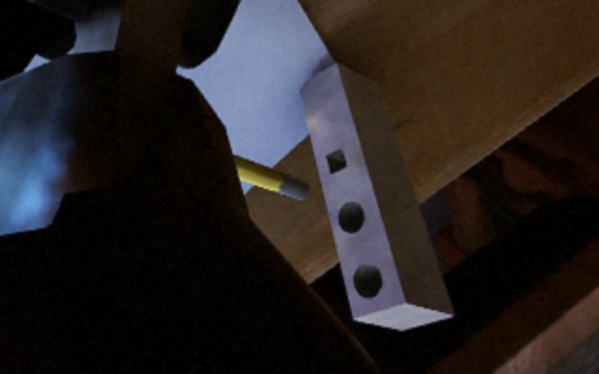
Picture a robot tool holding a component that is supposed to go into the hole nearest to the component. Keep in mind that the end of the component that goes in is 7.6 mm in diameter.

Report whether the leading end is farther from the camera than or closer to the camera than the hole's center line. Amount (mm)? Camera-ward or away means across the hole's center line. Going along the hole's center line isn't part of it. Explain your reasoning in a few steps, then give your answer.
Leading end at [302, 190], hole at [351, 217]
Gap along the axis ≈ 26.8 mm
Pushed straight in, it lands at [348, 206]
Its miss has a component of 4.8 px farther from the camera
Scale that way ≈ 2.2 px/mm
Offset = 4.8 / 2.2 = 2.2 mm
=> 2.2 mm farther
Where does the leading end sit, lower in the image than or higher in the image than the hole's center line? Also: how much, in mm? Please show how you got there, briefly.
Leading end at [302, 190], hole at [351, 217]
Gap along the axis ≈ 26.8 mm
Pushed straight in, it lands at [348, 206]
Its miss has a component of 9.3 px up in the image
Scale that way ≈ 2.64 px/mm
Offset = 9.3 / 2.64 = 3.5 mm
=> 3.5 mm higher
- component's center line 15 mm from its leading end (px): [274, 180]
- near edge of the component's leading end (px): [309, 193]
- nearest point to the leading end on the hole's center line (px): [304, 201]
